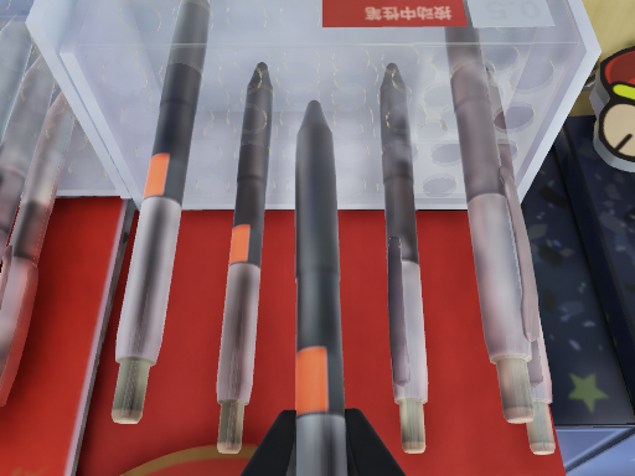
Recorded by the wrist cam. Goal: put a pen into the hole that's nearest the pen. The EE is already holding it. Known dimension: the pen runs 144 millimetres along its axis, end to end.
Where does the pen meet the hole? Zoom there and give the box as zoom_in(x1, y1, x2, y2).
zoom_in(250, 30, 400, 180)
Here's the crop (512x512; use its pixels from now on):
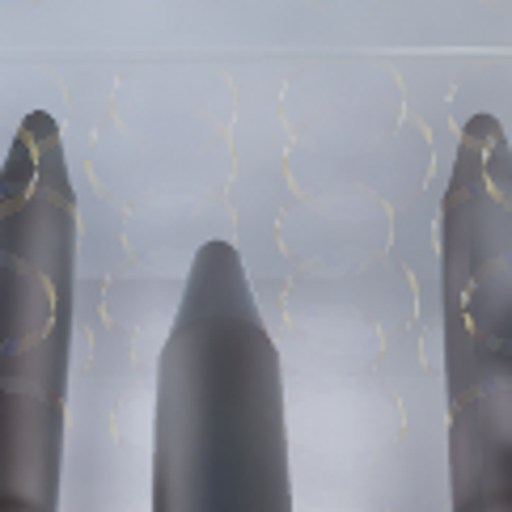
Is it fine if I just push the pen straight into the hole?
Not yet. Shift the pen 4.9 mm left. Then push it straight in.
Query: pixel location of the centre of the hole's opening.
(161, 167)
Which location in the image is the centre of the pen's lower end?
(216, 249)
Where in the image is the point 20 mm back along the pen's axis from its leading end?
(220, 428)
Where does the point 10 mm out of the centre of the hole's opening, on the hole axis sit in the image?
(158, 249)
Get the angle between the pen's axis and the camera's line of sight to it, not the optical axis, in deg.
43 deg
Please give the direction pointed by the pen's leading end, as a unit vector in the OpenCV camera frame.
[-0.02, -0.84, 0.54]
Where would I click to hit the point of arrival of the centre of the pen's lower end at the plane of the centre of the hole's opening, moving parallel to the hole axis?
(217, 176)
